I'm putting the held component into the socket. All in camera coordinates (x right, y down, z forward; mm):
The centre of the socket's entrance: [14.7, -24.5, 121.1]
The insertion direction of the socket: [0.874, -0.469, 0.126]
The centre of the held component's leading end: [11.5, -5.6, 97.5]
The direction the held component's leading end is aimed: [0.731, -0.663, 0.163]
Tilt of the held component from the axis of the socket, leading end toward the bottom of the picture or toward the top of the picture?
up
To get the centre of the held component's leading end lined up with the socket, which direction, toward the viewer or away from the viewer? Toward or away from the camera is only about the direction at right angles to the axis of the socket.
away
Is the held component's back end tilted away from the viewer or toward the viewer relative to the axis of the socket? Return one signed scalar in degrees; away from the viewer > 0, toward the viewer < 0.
-3
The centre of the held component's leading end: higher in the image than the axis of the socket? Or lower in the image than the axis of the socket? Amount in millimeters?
lower, 13.7 mm
